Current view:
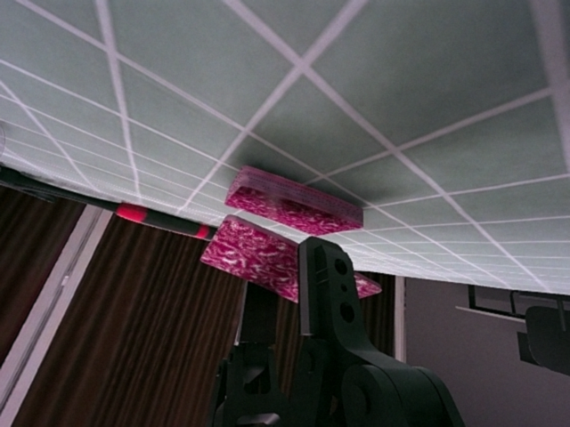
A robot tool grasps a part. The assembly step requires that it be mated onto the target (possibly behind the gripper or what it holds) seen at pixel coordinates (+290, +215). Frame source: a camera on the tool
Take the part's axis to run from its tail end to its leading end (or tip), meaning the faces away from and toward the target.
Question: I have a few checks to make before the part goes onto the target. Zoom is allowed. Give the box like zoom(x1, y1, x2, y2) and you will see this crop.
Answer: zoom(190, 90, 510, 410)
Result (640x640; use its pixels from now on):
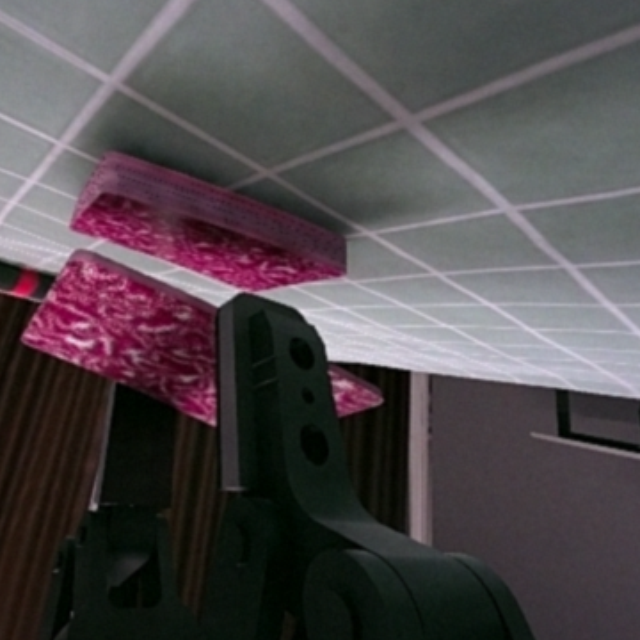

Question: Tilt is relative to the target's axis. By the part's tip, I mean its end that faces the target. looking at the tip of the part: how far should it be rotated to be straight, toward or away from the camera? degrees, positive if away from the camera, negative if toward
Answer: -24.3°

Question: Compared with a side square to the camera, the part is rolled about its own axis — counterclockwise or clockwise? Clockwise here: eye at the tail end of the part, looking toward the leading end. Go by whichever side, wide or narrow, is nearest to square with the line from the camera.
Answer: clockwise

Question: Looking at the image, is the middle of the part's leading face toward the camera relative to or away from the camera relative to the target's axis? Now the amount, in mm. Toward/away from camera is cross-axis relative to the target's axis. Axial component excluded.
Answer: Unclear from this view: somewhere between 24.0 mm toward and 14.0 mm toward. I'd look again from closer, or from another side.
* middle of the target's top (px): (200, 251)
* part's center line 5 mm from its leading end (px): (188, 376)
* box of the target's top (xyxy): [69, 201, 345, 287]
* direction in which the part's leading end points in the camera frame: [0.19, -0.73, 0.65]

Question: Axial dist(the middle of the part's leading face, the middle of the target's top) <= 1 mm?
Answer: no
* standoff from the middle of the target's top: 38.2 mm
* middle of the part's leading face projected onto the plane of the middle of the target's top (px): (216, 235)
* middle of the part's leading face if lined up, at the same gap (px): (178, 358)
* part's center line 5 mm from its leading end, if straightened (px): (188, 377)
